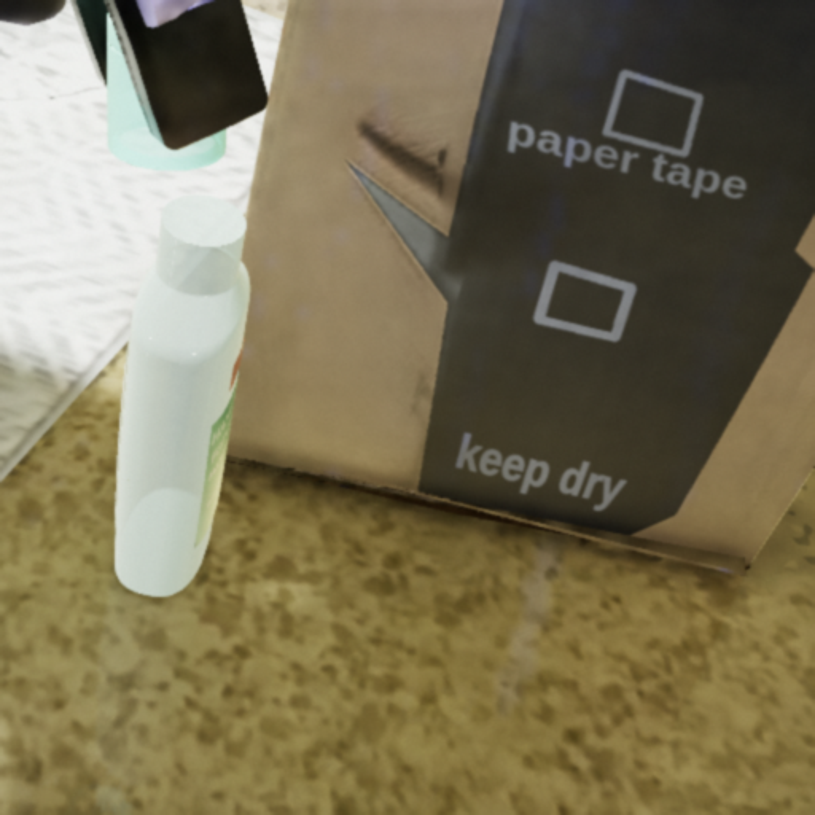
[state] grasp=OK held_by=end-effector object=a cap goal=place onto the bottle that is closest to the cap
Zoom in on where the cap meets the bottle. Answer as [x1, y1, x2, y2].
[0, 10, 310, 320]
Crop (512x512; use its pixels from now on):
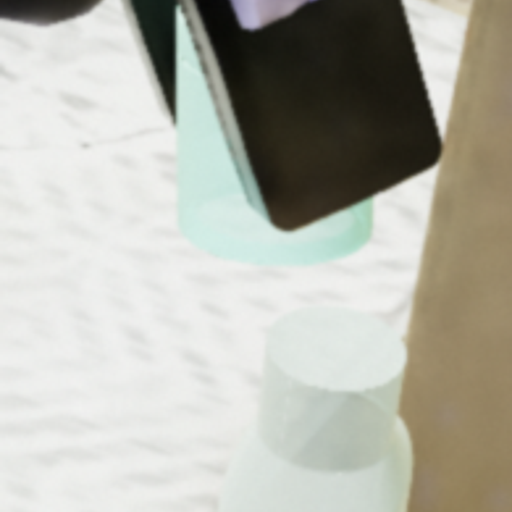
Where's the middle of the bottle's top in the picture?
(336, 347)
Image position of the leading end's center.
(275, 228)
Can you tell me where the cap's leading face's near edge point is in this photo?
(268, 267)
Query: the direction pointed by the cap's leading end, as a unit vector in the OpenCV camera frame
[-0.11, 0.84, 0.54]
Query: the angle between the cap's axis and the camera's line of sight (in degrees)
67
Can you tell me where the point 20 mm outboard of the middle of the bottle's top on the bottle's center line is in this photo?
(353, 212)
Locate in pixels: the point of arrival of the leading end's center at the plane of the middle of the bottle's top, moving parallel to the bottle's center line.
(261, 370)
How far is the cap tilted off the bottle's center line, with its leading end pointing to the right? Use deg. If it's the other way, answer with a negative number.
4
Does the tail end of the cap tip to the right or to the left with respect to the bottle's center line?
left
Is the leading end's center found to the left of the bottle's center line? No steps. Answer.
yes
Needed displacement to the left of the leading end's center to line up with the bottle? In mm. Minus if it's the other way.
-9
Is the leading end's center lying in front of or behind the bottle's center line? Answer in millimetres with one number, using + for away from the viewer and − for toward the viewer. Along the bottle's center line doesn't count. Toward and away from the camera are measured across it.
-7
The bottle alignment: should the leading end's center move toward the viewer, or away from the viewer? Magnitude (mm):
7 mm away
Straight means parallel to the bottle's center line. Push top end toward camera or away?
toward
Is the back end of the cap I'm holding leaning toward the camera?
No.
